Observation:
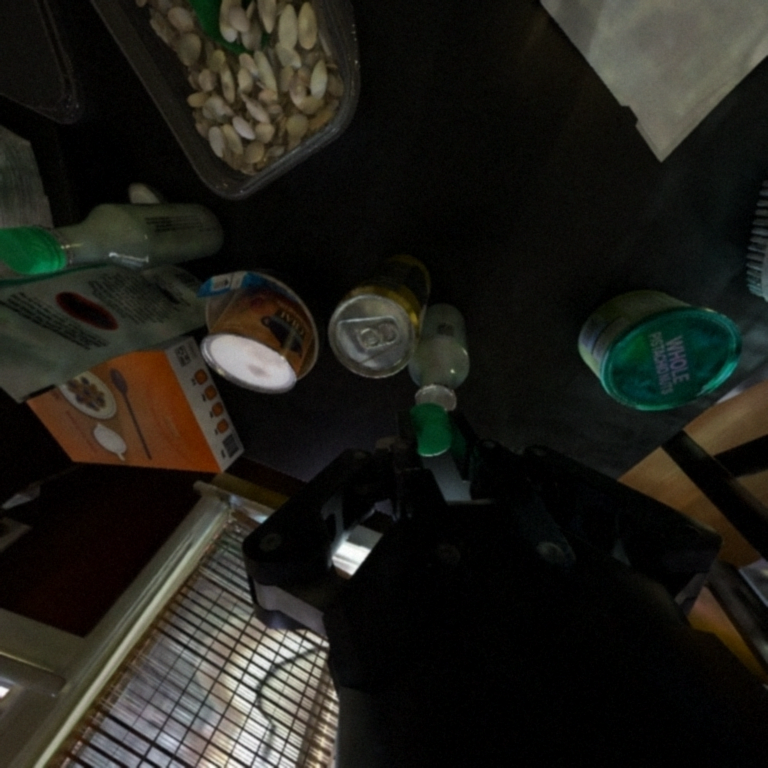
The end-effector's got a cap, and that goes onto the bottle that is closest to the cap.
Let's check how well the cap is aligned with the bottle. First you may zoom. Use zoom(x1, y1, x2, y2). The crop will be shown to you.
zoom(370, 360, 470, 460)
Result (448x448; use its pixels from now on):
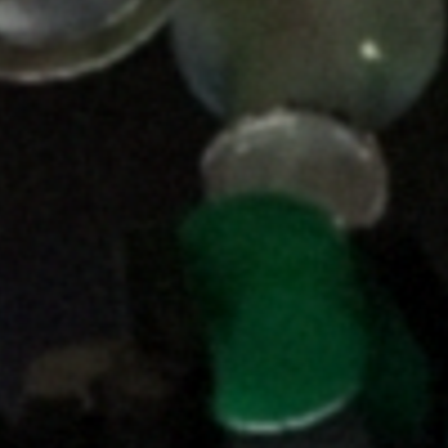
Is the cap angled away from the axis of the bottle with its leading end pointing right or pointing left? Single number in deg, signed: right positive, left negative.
-12
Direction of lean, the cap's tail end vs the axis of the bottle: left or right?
Right
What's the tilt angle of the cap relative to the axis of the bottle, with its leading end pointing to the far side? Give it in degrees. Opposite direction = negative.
-2
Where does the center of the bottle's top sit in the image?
[288, 252]
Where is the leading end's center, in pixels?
[252, 264]
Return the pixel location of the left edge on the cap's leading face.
[158, 266]
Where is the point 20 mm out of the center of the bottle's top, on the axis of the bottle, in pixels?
[280, 350]
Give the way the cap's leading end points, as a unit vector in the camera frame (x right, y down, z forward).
[-0.02, -0.55, 0.83]
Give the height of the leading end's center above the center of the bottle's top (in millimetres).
4 mm
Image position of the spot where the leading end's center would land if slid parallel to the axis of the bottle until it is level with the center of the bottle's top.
[255, 244]
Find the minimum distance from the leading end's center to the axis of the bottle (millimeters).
5 mm
